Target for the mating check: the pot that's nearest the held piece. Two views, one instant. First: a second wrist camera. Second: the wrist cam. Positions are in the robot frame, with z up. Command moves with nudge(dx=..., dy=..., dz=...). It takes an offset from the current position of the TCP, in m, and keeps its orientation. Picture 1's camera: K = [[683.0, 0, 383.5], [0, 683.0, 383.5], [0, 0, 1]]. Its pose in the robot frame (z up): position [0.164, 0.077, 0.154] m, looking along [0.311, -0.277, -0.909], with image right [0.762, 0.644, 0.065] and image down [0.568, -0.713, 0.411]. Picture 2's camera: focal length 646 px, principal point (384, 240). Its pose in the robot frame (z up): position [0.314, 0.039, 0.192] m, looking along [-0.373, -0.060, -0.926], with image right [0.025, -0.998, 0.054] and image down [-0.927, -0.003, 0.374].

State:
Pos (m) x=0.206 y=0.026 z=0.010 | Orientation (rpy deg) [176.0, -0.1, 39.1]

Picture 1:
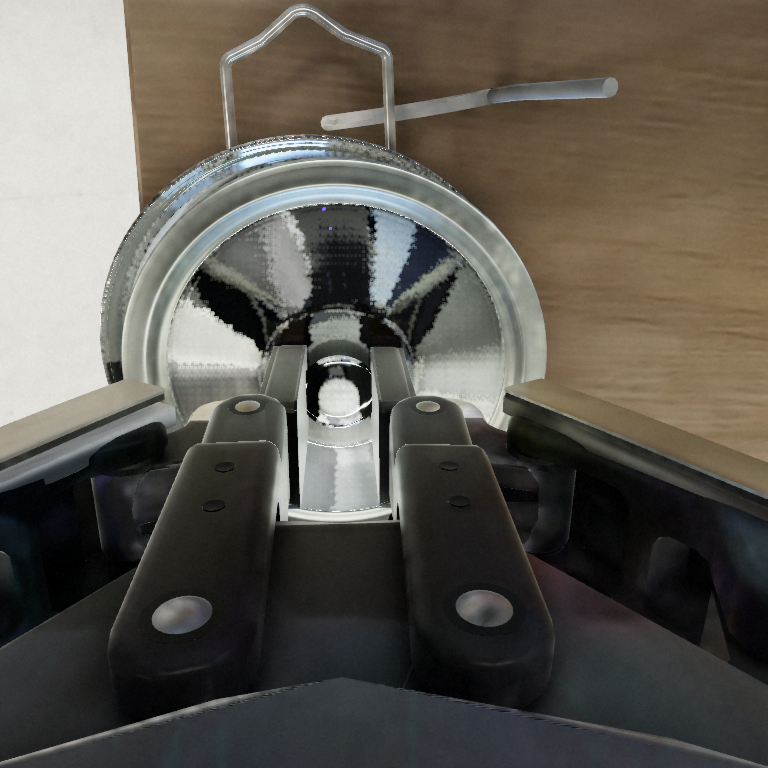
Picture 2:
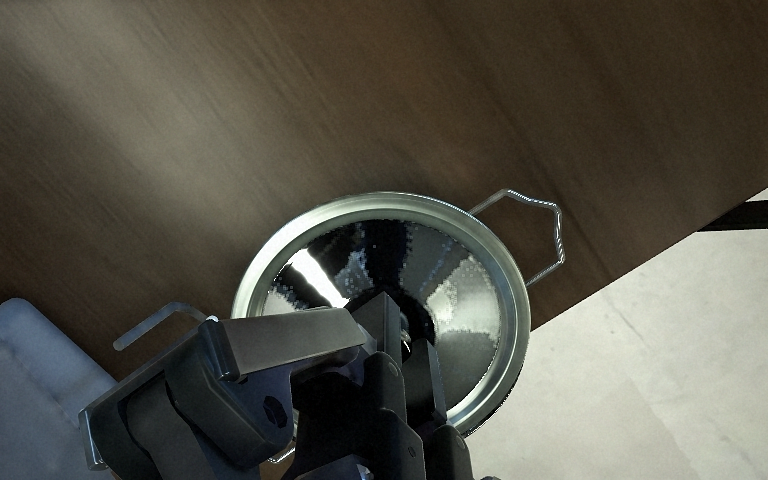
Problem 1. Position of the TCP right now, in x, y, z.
x=0.206 y=0.026 z=0.010
